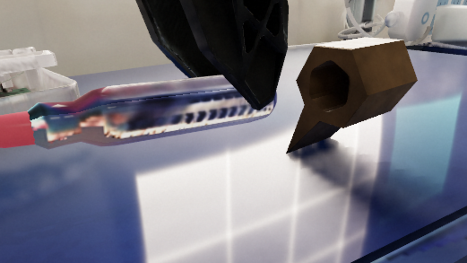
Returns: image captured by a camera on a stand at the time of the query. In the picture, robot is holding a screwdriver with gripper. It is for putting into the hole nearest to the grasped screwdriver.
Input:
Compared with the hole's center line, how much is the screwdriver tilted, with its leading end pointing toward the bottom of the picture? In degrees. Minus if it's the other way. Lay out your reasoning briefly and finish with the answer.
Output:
Leading end at (267, 95)
50 mm back along its center line: (138, 113)
If it were straight, that would be at (140, 126)
The difference has a component of 12.7 px toward the top of the picture
At about 3.45 px/mm, that's 12.7 / 3.45 = 3.7 mm
Its rear end leans asin(3.7 / 50) = 4° that way, so its leading end points toward the bottom of the picture
=> +4
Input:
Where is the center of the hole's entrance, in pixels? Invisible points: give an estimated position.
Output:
(328, 87)
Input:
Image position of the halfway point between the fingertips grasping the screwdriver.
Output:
(242, 102)
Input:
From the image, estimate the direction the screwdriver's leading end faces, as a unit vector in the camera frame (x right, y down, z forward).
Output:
[0.83, -0.20, 0.52]
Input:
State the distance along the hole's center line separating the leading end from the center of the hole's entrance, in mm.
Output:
33.7 mm
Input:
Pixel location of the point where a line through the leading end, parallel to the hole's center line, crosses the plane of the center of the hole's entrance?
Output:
(327, 80)
